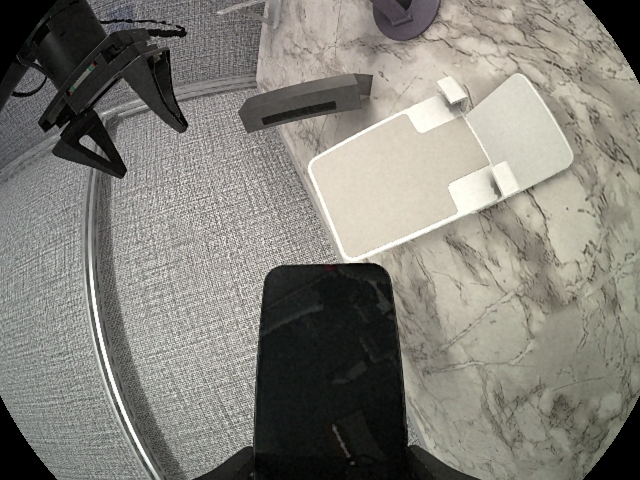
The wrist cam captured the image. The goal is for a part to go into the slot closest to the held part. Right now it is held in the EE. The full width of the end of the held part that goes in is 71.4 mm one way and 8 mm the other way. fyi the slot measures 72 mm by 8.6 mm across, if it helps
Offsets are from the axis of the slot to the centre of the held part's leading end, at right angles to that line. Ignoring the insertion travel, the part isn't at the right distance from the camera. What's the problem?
It's too far from the camera.

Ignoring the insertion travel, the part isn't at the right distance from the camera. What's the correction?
Bring it closer to the camera.

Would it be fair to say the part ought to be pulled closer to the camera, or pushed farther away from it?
pulled

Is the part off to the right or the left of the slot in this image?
The right

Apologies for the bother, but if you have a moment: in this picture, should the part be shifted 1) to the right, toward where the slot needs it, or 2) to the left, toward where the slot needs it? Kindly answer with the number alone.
2

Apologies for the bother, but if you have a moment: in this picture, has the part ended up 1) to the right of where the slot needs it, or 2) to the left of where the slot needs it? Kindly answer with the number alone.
1

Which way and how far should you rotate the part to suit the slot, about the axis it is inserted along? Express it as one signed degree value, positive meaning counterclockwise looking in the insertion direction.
+11.0°

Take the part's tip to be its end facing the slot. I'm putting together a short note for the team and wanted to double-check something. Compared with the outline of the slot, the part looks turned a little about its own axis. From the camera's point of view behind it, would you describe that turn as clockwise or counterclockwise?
Clockwise

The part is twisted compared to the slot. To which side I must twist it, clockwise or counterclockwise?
Counterclockwise
